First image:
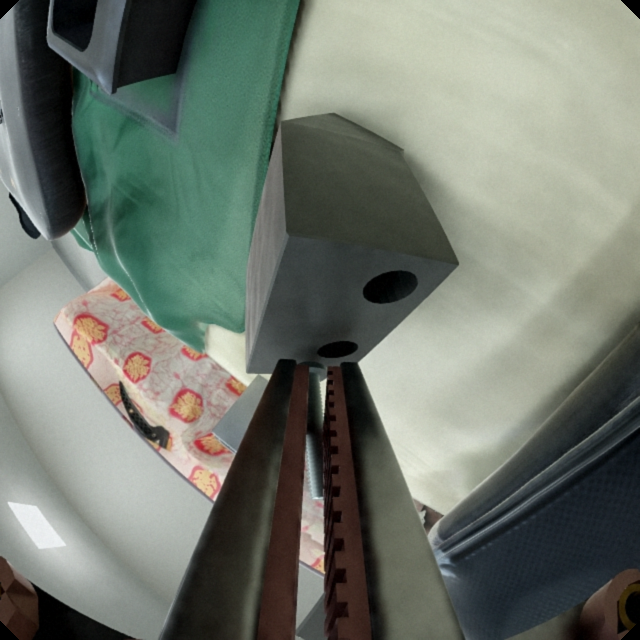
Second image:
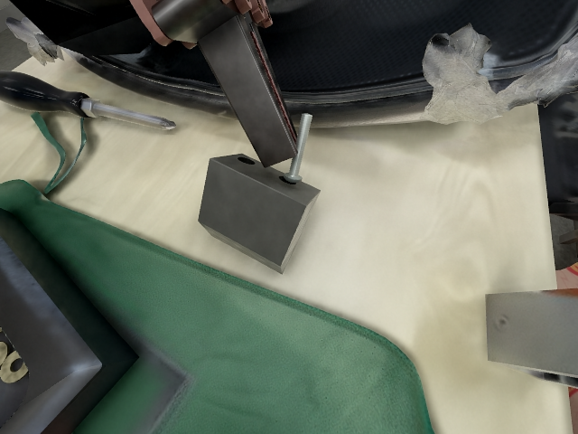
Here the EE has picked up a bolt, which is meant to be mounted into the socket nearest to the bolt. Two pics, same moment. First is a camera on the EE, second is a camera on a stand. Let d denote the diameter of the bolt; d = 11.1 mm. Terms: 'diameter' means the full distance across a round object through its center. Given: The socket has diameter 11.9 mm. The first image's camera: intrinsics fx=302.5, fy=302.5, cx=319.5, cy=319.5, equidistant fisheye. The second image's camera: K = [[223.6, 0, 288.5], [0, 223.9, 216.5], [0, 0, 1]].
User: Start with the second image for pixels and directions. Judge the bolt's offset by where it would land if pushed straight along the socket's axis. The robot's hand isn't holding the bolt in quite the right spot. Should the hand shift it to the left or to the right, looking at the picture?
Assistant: It should shift it to the left.

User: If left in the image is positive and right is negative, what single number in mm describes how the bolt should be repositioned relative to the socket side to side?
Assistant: +2.8 mm

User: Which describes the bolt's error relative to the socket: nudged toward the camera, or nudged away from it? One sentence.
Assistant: It's nudged toward the camera.

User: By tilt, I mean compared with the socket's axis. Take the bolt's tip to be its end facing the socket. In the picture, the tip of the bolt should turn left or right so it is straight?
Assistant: left
